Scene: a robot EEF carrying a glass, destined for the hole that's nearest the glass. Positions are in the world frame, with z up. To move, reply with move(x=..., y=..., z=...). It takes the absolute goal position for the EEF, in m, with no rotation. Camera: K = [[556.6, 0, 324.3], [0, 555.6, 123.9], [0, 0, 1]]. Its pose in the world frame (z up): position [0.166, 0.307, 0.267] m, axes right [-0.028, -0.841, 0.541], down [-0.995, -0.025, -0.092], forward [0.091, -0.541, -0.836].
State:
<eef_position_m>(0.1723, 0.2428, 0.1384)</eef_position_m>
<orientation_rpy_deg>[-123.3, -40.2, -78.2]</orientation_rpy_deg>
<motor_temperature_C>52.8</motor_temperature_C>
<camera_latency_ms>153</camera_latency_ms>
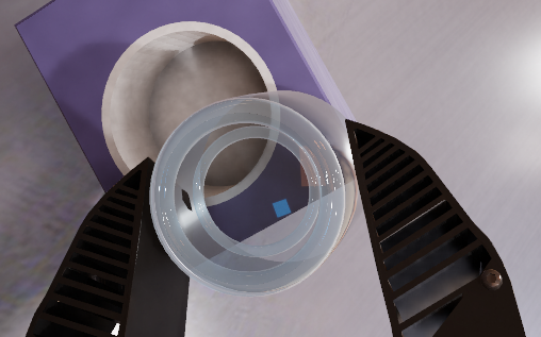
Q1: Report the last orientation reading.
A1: [-123.3, -40.2, -78.2]

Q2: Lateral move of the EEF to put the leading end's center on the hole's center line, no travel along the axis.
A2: move(x=0.1911, y=0.2660, z=0.1212)
